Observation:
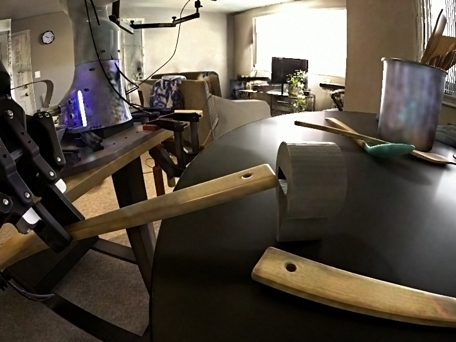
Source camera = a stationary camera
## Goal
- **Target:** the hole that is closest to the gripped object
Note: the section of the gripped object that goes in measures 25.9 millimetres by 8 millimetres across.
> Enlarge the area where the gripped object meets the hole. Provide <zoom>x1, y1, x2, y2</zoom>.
<zoom>110, 80, 290, 260</zoom>
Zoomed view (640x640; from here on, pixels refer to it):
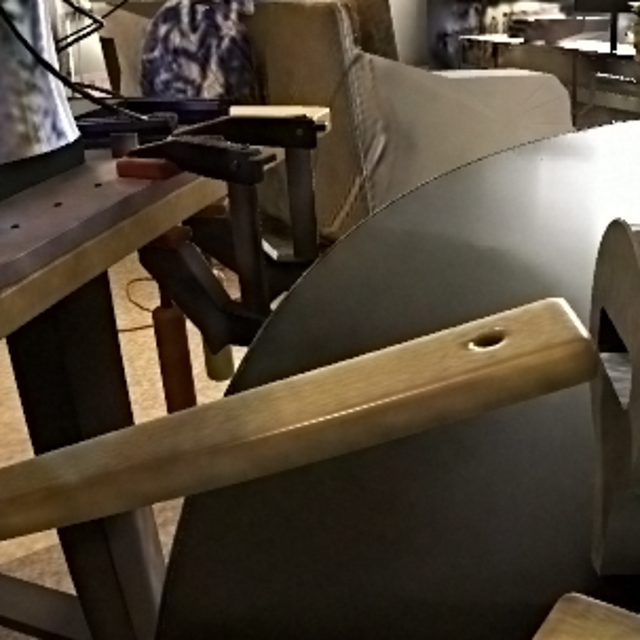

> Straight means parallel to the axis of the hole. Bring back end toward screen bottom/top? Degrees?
Toward screen top, 17.4°

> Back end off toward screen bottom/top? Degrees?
Toward screen bottom, 17.4°

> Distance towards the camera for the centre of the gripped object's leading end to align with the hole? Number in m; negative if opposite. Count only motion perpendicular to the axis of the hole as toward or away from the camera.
0.0008

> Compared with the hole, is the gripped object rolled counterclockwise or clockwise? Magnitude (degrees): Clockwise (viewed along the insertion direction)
0.4° clockwise
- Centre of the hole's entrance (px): [613, 355]
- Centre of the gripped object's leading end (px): [584, 332]
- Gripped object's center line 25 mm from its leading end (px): [446, 376]
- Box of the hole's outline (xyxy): [597, 300, 633, 417]
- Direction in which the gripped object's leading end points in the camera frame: [0.95, -0.30, -0.03]
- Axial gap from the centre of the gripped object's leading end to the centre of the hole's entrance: 0.0049 m
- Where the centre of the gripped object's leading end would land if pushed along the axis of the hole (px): [612, 332]
